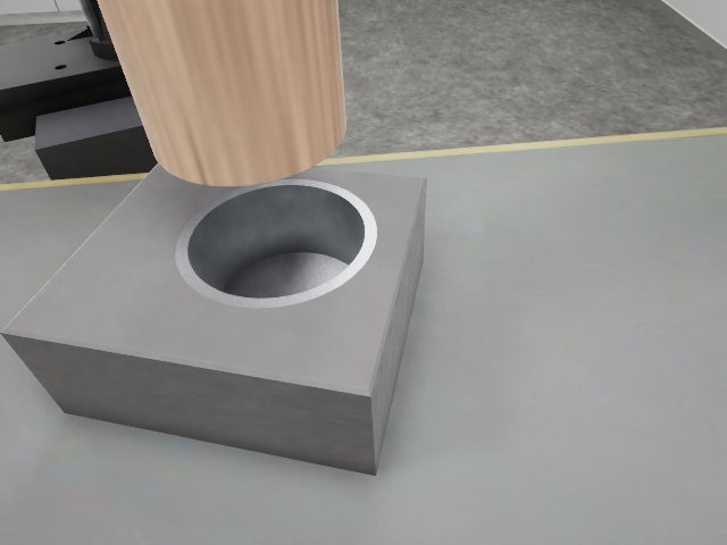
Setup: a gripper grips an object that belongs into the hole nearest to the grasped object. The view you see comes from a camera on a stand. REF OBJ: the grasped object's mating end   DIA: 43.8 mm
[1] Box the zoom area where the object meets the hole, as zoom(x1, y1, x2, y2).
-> zoom(30, 0, 480, 450)
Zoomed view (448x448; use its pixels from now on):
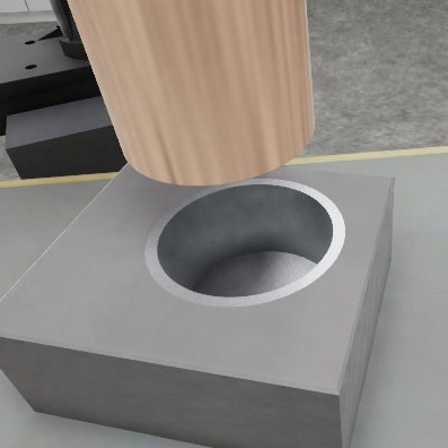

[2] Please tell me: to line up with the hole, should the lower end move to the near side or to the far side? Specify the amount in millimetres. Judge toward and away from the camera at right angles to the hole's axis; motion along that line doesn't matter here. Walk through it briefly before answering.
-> Lower end at (220, 131), hole at (245, 233)
Gap along the axis ≈ 28.9 mm
Pushed straight in, it lands at (241, 229)
Its miss has a component of 5.4 px to the far side
Scale that way ≈ 2.32 px/mm
Offset = 5.4 / 2.32 = 2.3 mm
Answer: Near side, 2.3 mm

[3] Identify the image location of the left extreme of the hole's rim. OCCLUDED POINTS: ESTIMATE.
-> (156, 251)

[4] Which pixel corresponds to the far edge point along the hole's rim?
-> (235, 186)

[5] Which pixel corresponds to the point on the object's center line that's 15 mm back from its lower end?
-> (206, 67)

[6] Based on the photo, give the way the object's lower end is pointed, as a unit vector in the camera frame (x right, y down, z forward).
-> [0.04, 0.71, 0.70]

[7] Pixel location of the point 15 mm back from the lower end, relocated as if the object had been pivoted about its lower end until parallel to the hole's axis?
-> (206, 67)

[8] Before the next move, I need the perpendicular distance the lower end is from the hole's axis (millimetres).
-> 2.6 mm
